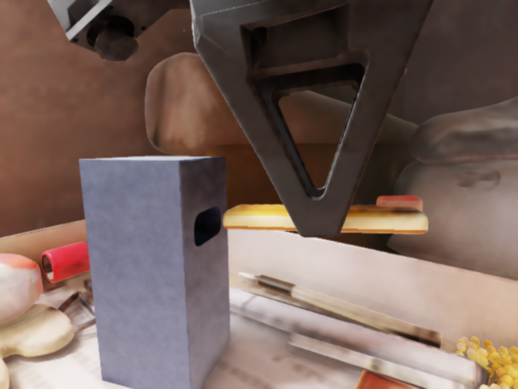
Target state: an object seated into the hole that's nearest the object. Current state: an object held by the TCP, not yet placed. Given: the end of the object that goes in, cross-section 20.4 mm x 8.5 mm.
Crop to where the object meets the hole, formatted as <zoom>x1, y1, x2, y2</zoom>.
<zoom>180, 60, 440, 320</zoom>
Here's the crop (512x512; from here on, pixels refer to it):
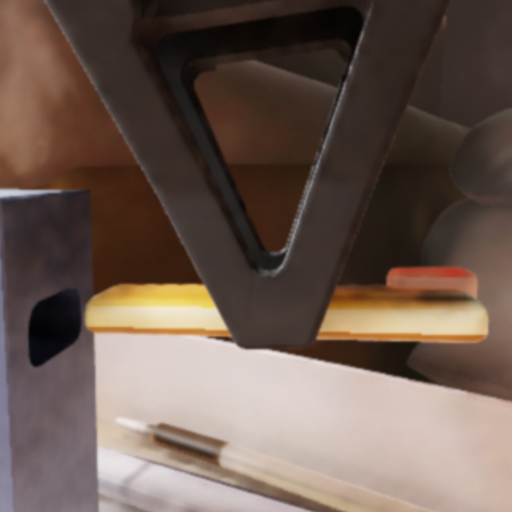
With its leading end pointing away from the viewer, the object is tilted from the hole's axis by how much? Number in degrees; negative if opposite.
-3
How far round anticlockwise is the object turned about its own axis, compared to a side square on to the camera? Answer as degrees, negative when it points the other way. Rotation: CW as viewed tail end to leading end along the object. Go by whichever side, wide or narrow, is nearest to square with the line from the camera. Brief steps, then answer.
Across its leading end, its midline runs from [95, 292] to [97, 323]
Square to the camera, that would run from [97, 291] to [96, 324]
So it's rolled about 11° anticlockwise
=> +11
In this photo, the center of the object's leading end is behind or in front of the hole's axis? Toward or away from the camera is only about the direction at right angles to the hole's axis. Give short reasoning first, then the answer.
Leading end at [96, 307], hole at [57, 324]
Gap along the axis ≈ 8.2 mm
Pushed straight in, it lands at [63, 305]
Its miss has a component of 4.6 px away from the viewer
Scale that way ≈ 1.95 px/mm
Offset = 4.6 / 1.95 = 2.4 mm
=> behind
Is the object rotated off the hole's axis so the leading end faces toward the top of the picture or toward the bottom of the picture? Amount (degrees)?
down, 3°
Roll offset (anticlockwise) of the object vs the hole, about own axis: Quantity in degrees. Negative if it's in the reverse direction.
-2
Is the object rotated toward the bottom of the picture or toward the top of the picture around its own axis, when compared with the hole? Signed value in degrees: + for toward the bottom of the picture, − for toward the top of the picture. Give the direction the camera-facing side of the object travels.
-2
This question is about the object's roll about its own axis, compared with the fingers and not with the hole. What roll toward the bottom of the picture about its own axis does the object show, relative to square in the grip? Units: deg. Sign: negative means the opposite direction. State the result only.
-2
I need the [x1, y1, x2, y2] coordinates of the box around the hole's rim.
[28, 286, 81, 366]
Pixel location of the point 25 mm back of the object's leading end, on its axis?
[207, 308]
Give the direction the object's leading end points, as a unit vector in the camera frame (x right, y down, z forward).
[-0.97, 0.01, 0.22]
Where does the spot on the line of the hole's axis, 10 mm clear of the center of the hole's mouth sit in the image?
[98, 327]
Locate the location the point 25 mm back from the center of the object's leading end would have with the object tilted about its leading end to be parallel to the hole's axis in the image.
[206, 315]
